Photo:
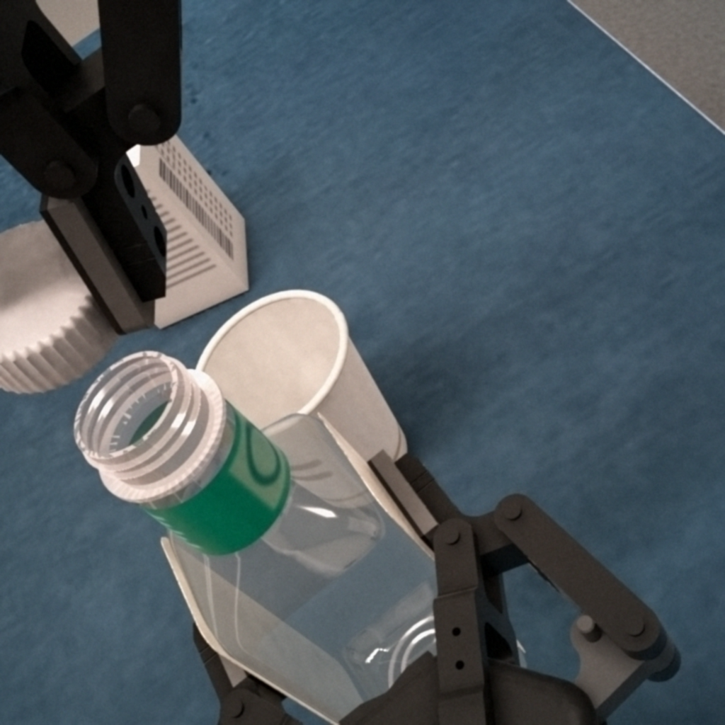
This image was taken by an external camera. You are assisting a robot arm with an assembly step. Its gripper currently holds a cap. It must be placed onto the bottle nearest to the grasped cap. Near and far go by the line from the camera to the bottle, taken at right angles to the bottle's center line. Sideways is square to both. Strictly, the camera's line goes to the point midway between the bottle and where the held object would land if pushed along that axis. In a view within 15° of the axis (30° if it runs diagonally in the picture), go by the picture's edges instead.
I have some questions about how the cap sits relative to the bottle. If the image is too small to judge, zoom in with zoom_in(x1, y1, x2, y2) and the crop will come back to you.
zoom_in(0, 200, 360, 560)
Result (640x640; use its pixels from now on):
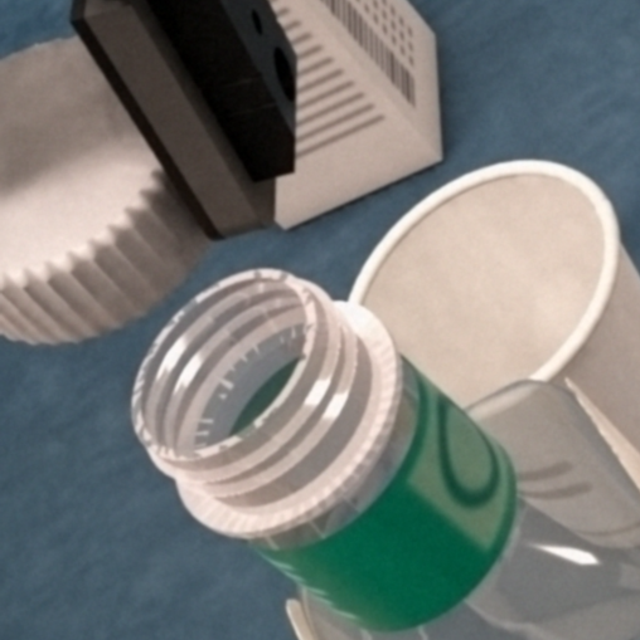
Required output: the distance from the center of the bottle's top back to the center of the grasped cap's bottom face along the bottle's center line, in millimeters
31.6 mm
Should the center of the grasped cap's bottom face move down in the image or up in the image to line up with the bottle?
down
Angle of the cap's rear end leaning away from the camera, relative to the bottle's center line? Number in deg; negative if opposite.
-13
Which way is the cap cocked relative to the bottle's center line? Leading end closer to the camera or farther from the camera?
farther
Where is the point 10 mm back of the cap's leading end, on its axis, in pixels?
(51, 170)
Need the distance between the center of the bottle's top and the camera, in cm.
25.2 cm
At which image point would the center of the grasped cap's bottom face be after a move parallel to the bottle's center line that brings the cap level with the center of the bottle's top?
(246, 350)
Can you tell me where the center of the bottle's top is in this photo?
(222, 361)
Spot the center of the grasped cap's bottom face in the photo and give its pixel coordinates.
(92, 216)
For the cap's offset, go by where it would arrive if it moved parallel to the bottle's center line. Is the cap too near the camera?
Yes
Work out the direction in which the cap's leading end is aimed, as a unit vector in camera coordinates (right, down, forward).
[0.23, 0.52, 0.83]
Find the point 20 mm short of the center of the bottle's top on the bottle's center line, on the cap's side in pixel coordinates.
(127, 281)
